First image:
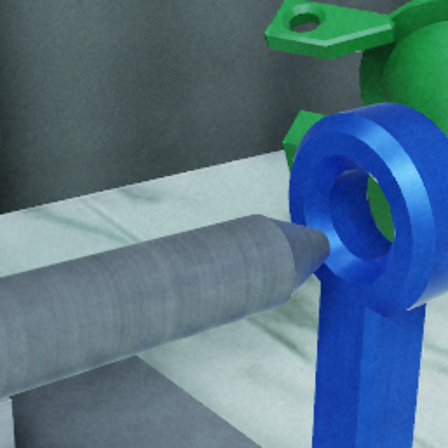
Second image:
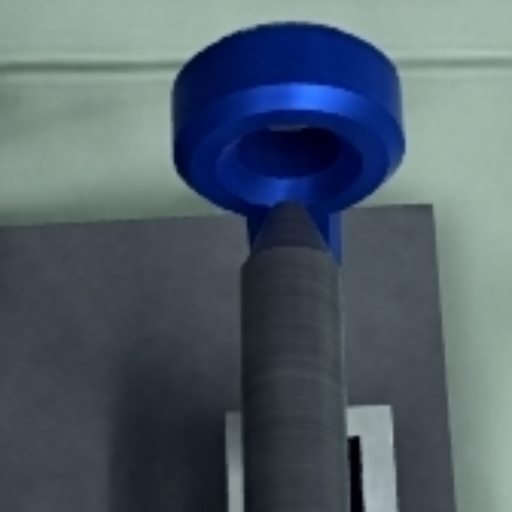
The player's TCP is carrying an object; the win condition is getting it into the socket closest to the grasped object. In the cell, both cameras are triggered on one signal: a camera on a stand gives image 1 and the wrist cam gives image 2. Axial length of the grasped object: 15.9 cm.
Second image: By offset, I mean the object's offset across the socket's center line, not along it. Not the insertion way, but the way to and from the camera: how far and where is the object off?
3 mm too far from the camera
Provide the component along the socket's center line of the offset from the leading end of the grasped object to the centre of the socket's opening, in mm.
4 mm
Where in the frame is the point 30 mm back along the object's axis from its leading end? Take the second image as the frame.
[294, 429]
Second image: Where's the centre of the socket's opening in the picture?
[289, 167]
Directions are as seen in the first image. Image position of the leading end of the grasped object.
[321, 244]
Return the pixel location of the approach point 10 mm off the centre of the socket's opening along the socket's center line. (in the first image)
[288, 240]
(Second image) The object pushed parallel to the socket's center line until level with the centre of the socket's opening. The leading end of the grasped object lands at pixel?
[286, 179]
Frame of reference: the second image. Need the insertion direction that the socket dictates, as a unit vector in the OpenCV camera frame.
[-0.03, -0.93, 0.36]
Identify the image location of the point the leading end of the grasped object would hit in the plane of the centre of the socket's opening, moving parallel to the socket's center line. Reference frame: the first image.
[344, 236]
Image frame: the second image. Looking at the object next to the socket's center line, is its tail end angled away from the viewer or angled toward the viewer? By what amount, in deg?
toward, 2.6°
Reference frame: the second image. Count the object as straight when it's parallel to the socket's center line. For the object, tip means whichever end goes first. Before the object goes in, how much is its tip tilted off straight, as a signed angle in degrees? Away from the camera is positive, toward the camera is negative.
+2.6°
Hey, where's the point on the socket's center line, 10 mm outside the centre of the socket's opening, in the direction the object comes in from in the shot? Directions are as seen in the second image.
[292, 240]
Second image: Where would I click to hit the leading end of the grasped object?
[288, 208]
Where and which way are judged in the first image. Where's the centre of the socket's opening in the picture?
[347, 220]
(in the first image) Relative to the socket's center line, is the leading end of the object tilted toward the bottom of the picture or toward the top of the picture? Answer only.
down
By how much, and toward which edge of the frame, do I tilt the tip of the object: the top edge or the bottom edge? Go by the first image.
2.5° toward the top edge
